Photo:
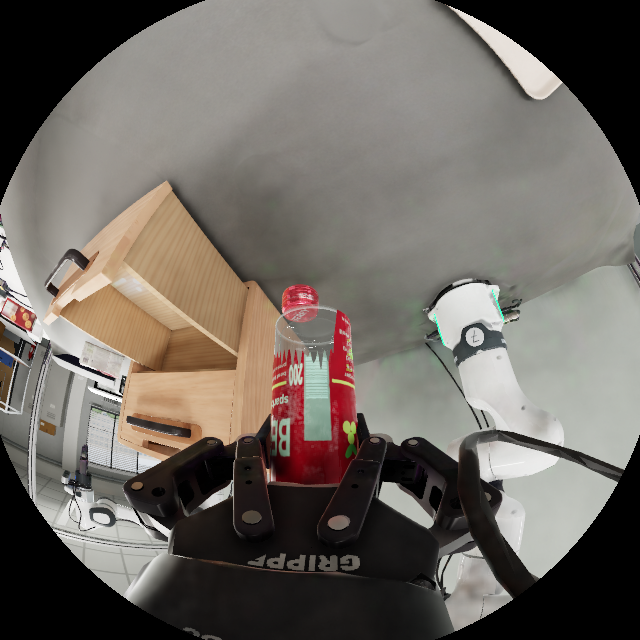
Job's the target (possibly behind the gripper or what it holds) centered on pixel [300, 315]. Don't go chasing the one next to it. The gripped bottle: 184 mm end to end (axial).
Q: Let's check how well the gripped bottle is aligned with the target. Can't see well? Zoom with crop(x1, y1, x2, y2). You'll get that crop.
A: crop(240, 280, 410, 450)
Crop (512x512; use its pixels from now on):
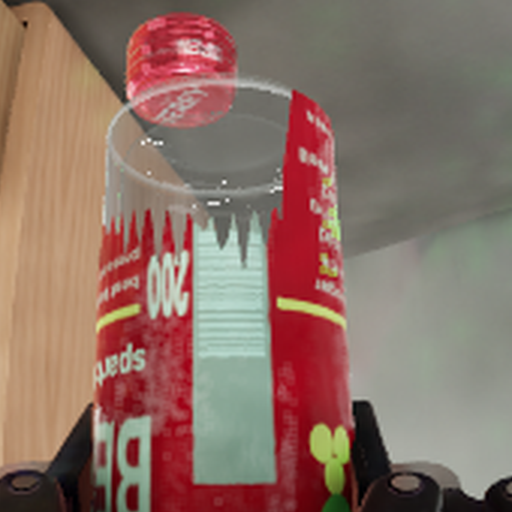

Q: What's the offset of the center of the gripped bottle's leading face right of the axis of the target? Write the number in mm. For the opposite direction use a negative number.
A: 9.4

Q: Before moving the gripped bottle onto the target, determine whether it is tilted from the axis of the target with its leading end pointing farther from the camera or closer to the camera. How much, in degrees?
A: 3° farther

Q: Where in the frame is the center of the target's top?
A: (181, 106)

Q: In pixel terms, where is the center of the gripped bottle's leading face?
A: (219, 129)

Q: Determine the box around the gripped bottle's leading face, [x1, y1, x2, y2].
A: [116, 67, 321, 177]

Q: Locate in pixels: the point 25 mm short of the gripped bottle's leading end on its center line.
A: (219, 223)

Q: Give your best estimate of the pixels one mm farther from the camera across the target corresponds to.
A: 2.1

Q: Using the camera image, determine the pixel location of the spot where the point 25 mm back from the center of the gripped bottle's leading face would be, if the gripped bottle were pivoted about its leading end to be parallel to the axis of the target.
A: (219, 225)

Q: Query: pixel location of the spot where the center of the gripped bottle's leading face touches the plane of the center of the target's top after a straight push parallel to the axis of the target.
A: (218, 106)

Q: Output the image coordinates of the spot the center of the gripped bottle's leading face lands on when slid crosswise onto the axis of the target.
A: (180, 128)
